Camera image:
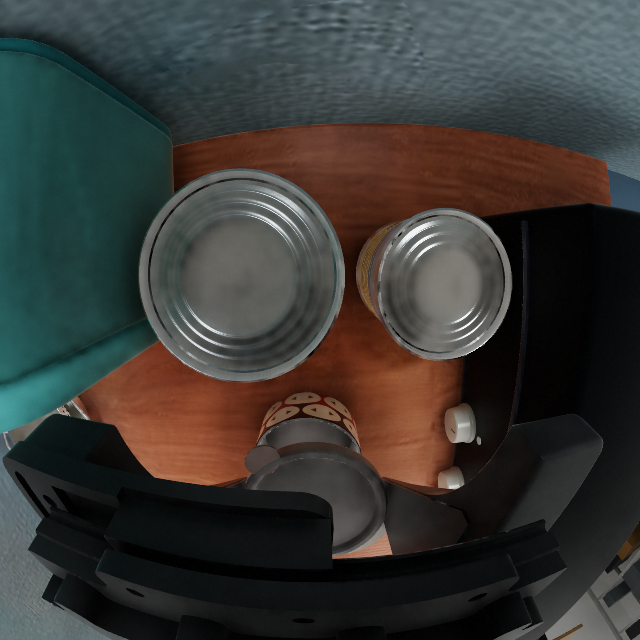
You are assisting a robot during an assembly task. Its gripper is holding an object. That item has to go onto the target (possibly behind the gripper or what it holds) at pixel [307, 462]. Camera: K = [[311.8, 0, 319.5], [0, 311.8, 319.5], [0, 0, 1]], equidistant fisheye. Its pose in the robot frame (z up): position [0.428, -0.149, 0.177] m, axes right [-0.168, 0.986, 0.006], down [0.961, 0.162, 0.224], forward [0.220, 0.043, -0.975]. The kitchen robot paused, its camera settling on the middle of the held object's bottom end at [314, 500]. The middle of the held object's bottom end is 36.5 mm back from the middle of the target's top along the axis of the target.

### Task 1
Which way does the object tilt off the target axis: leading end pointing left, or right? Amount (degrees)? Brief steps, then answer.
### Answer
Leading end at [314, 500]
10 mm back along its center line: [314, 513]
If it were straight, that would be at [314, 515]
The difference has a component of 0.2 px left
At about 2.23 px/mm, that's 0.2 / 2.23 = 0.1 mm
Its tail end leans asin(0.1 / 10) = 1° that way, so its leading end points right
=> right, 1°

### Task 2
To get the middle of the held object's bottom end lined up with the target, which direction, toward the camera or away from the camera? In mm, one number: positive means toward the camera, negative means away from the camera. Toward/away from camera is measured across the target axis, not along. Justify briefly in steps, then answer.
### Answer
Leading end at [314, 500], target at [307, 462]
Gap along the axis ≈ 36.5 mm
Pushed straight on, it lands at [315, 456]
Its miss has a component of 6.6 px toward the camera
Scale that way ≈ 1.32 px/mm
Offset = 6.6 / 1.32 = 5.0 mm
=> -5.0

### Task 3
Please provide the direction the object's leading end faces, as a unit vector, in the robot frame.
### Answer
[0.16, 0.03, -0.99]

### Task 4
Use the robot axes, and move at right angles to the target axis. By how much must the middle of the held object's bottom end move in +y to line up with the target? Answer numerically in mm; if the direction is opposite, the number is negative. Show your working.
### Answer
Move right ≈ -4.2 mm, along [-0.13, 0.99, 0.00]
Move away from the camera ≈ 5.0 mm, along [0.99, 0.13, 0.00]
y: -4.2 × 0.99 + 5.0 × 0.13 = -3.5 mm
=> -3.5

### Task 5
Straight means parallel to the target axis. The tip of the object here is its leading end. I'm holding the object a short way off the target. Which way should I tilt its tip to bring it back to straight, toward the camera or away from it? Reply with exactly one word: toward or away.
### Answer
toward

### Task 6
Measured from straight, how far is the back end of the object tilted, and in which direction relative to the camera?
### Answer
9°, toward the camera

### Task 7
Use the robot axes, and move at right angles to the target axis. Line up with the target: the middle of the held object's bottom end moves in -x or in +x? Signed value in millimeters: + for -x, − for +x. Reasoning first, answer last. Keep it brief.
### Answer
Move right ≈ -4.2 mm, along [-0.13, 0.99, 0.00]
Move away from the camera ≈ 5.0 mm, along [0.99, 0.13, 0.00]
x: -4.2 × -0.13 + 5.0 × 0.99 = 5.5 mm
=> -5.5

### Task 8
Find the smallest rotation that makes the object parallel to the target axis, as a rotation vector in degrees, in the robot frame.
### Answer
[-2, 9, 0]

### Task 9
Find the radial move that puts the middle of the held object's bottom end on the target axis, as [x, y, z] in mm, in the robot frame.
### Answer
[5.5, -3.5, 0.0]
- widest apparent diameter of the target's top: 108 px
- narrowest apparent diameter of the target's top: 81 px
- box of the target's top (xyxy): [253, 416, 362, 499]
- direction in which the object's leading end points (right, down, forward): [0.00, -0.06, 1.00]
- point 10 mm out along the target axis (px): [307, 473]
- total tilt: 9°
